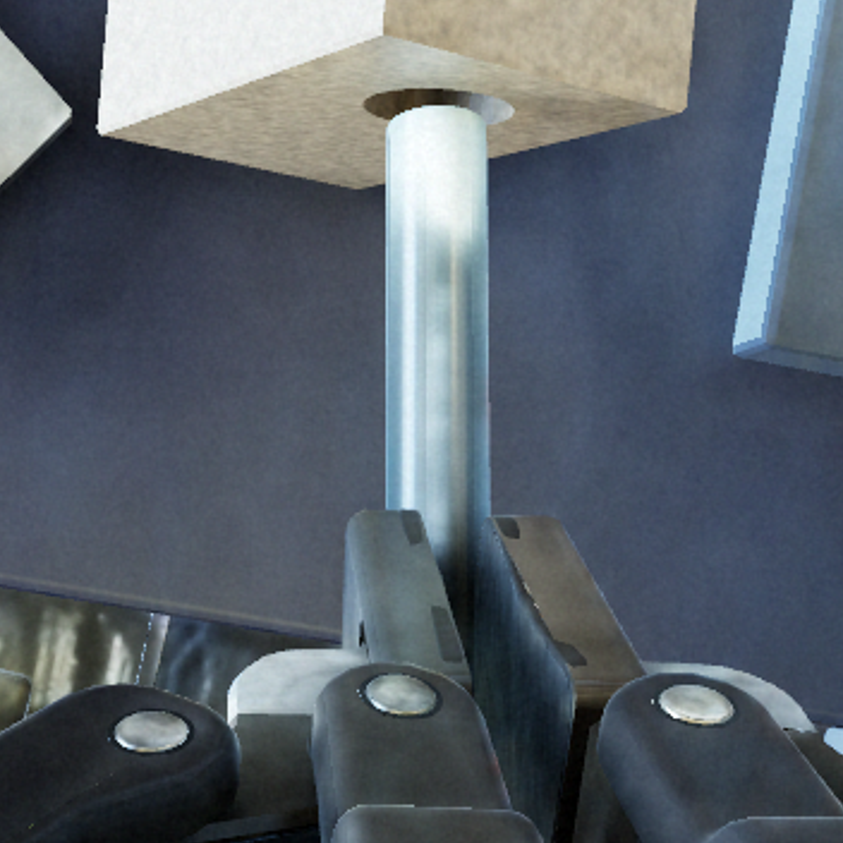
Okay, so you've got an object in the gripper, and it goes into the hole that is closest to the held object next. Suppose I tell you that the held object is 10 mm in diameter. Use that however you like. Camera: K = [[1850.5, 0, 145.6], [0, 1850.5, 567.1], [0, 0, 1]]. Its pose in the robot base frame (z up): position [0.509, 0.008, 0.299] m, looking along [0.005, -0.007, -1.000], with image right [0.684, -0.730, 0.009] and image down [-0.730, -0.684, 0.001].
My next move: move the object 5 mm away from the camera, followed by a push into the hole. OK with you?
No. Swing the object's rear end 4.8 deg left and 10.3 deg away from the camera, pivoting on its leading end. Then make that move, and slide it straight in.

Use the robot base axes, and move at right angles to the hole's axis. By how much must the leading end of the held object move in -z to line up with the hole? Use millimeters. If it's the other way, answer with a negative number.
5

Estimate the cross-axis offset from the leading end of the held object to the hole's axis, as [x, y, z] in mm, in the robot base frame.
[0.5, -0.6, -5.2]

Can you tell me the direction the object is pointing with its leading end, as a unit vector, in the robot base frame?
[0.74, 0.65, -0.19]
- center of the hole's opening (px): (437, 108)
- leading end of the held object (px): (436, 124)
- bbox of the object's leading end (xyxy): [387, 103, 485, 144]
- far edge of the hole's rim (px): (436, 127)
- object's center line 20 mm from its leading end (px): (436, 313)
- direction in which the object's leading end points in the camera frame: [0.03, -0.98, 0.19]
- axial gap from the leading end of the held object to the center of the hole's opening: 3 mm
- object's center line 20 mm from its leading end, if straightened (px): (419, 320)
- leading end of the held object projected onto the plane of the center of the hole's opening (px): (438, 95)
